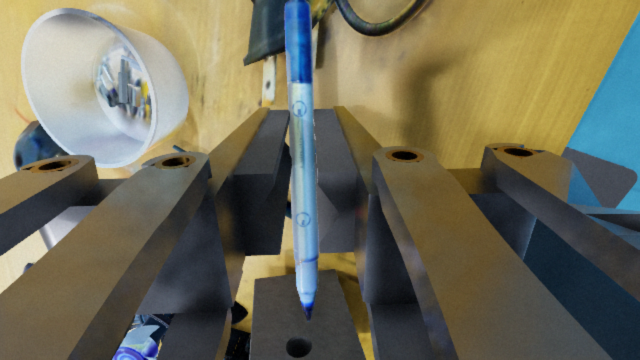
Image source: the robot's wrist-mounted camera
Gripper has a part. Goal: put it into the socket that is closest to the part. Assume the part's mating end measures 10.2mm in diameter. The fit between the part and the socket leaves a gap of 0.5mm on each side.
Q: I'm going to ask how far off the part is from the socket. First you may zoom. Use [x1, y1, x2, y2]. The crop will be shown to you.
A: [210, 200, 370, 360]
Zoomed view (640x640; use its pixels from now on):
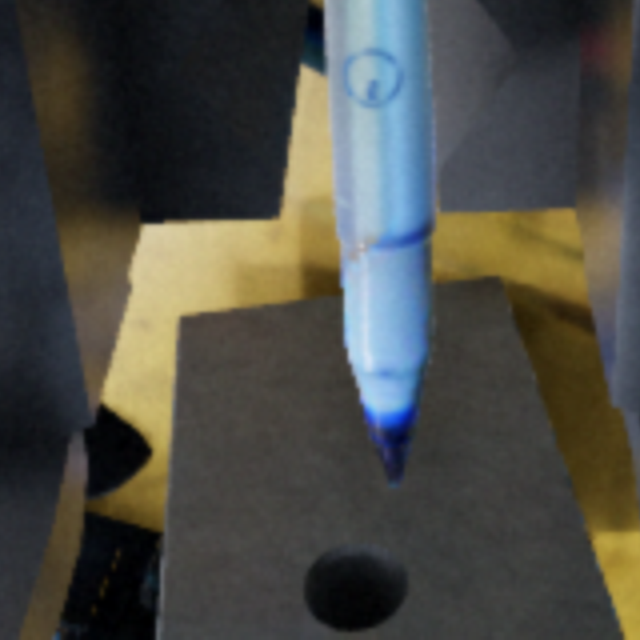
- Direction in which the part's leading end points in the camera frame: [0.03, 0.99, 0.15]
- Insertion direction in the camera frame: [0.03, 0.94, 0.34]
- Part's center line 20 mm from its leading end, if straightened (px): (386, 328)
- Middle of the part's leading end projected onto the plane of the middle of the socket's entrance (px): (399, 574)
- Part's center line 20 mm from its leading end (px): (389, 306)
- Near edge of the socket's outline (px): (357, 631)
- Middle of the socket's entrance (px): (355, 584)
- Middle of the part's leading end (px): (395, 487)
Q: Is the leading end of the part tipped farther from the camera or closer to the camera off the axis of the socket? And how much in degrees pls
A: 11° closer
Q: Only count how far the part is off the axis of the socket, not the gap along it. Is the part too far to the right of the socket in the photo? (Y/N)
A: Y
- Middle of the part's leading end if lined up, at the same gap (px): (349, 497)
